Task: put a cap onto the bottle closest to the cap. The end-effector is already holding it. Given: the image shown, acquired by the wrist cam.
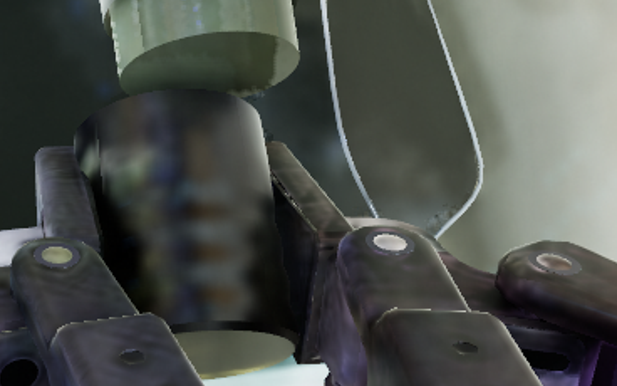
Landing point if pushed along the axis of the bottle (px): (162, 109)
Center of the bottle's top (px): (208, 72)
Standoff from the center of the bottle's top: 4.8 mm
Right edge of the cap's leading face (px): (260, 122)
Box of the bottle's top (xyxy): [119, 30, 299, 106]
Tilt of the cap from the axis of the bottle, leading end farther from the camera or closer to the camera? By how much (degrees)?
Farther, 7 degrees
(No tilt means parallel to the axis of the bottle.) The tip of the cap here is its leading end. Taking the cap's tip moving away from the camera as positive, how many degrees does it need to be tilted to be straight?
-7°
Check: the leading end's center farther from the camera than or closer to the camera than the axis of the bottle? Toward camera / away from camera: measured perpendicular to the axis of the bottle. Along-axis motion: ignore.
Farther
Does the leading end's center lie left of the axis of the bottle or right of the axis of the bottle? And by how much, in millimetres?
Left, 7.9 mm
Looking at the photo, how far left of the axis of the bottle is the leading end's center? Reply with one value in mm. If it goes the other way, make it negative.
7.9
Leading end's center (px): (166, 135)
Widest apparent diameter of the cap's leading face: 187 px
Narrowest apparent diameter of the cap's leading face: 84 px
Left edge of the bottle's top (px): (119, 84)
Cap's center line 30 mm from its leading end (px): (188, 310)
